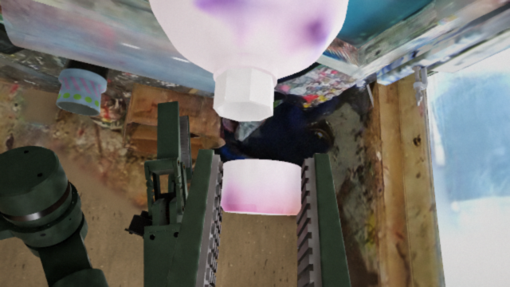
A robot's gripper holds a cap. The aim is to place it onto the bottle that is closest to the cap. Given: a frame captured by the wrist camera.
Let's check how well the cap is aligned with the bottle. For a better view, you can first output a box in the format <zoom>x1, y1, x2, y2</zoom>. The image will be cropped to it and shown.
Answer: <zoom>190, 70, 350, 230</zoom>
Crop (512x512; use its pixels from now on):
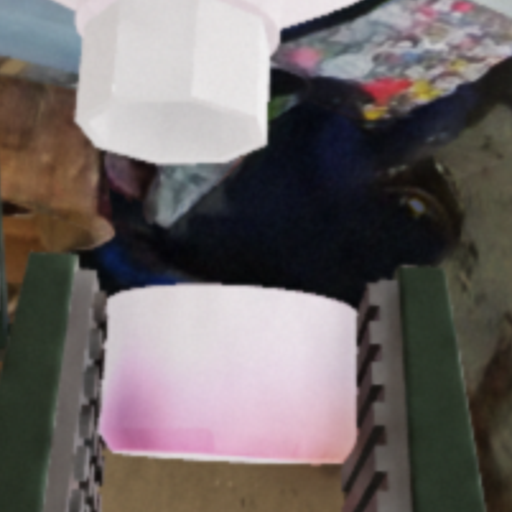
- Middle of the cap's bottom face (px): (231,310)
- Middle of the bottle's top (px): (171,132)
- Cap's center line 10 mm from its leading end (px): (228,401)
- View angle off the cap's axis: 79°
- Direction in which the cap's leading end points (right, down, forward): [0.05, -0.96, 0.26]
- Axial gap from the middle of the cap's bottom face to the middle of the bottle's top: 20.7 mm
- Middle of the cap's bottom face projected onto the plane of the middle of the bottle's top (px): (240,135)
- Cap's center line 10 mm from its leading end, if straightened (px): (227,401)

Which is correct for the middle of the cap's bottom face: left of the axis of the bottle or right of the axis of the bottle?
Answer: Right

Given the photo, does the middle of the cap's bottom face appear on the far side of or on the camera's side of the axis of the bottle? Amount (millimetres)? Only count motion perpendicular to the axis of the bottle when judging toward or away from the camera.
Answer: 0.6 mm to the camera's side
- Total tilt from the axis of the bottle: 0°
